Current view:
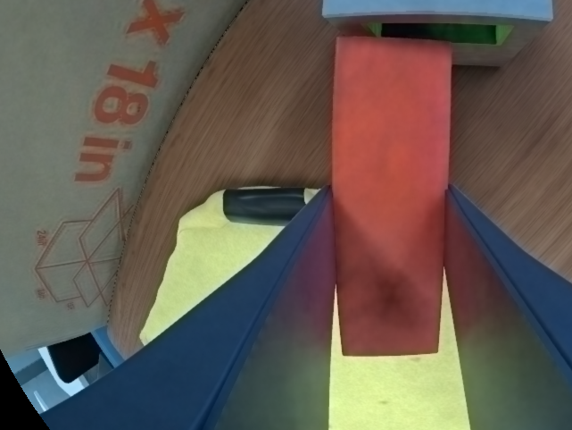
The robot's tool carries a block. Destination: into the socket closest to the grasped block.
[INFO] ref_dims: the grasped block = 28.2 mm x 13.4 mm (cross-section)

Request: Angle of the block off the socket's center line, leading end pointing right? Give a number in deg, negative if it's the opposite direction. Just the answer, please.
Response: 0

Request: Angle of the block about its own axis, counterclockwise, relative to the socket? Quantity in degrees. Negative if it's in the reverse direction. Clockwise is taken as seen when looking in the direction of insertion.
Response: -13

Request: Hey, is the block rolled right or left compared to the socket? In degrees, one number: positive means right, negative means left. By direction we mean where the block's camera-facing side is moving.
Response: +13

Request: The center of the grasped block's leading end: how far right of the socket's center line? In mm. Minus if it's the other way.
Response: -11.4

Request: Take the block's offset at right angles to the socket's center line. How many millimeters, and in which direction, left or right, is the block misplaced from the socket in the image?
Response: 11.4 mm, left

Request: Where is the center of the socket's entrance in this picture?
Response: (437, 33)

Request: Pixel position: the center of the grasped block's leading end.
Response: (393, 43)

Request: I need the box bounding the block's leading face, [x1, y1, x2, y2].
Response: [336, 35, 452, 52]

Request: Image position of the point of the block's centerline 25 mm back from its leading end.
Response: (390, 140)

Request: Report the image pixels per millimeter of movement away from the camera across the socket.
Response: 1.1

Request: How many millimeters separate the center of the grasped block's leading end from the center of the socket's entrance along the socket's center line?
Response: 2.8 mm

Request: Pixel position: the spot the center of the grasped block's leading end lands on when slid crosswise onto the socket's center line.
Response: (437, 44)

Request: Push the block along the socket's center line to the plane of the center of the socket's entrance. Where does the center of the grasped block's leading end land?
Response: (393, 33)
